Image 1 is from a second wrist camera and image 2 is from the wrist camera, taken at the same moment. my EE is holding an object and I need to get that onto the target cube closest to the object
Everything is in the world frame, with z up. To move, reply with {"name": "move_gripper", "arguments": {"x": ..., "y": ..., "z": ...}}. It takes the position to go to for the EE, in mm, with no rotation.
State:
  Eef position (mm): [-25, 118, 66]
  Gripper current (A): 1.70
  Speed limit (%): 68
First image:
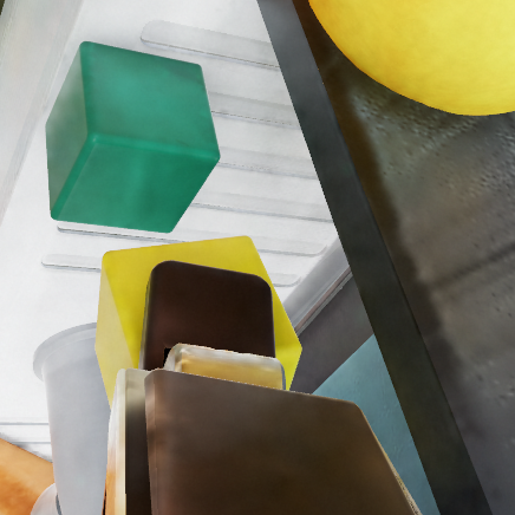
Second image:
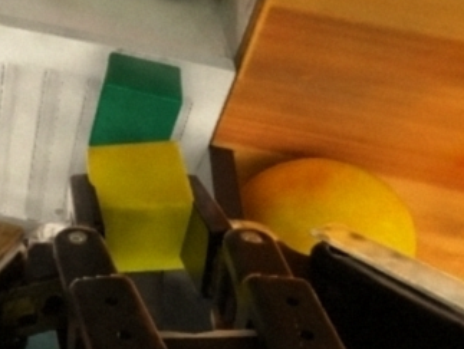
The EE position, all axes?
[-25, 118, 66]
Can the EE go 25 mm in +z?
{"name": "move_gripper", "arguments": {"x": -25, "y": 118, "z": 91}}
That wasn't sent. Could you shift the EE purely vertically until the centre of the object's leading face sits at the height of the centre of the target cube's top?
{"name": "move_gripper", "arguments": {"x": -25, "y": 118, "z": 40}}
